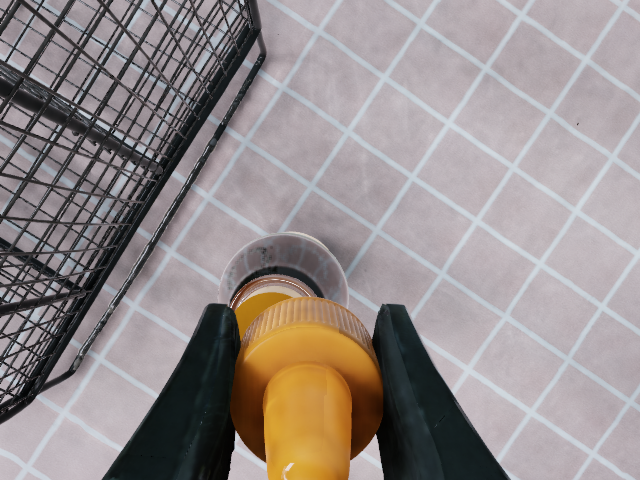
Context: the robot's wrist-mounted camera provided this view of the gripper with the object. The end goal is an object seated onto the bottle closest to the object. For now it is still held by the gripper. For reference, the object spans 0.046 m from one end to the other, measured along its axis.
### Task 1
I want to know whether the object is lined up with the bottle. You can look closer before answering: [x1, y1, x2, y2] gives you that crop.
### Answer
[170, 150, 500, 480]
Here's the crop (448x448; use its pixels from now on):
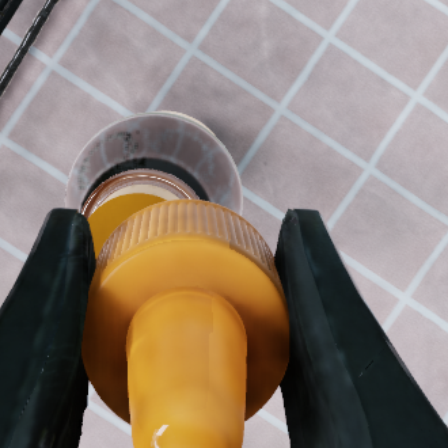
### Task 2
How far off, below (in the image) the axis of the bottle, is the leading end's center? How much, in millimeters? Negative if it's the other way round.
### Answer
0
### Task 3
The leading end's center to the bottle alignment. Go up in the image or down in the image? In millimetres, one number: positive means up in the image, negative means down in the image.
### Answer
0
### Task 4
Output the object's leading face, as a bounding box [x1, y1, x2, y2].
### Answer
[91, 198, 278, 379]
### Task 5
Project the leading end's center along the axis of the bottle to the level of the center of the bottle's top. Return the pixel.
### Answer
[186, 253]
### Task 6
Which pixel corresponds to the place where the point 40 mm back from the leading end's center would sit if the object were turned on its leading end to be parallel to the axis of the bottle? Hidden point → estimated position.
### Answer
[184, 399]
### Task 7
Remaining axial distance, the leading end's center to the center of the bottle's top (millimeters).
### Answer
Hard to tell from nearly end-on: probably 19 to 34 mm. A look from the side would settle it.
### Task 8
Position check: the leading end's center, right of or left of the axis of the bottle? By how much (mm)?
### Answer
Right, 10 mm
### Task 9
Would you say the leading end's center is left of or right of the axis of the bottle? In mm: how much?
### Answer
Right, 10 mm
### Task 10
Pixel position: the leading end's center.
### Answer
[185, 290]
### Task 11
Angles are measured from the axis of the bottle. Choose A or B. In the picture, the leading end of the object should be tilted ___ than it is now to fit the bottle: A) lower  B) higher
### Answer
A
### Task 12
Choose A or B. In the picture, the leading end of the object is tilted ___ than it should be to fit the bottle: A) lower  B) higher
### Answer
B
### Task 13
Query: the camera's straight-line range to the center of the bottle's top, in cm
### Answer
13.8 cm
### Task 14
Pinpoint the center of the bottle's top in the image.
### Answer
[137, 253]
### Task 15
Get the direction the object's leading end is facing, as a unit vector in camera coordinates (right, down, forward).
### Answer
[-0.03, -0.11, 0.99]
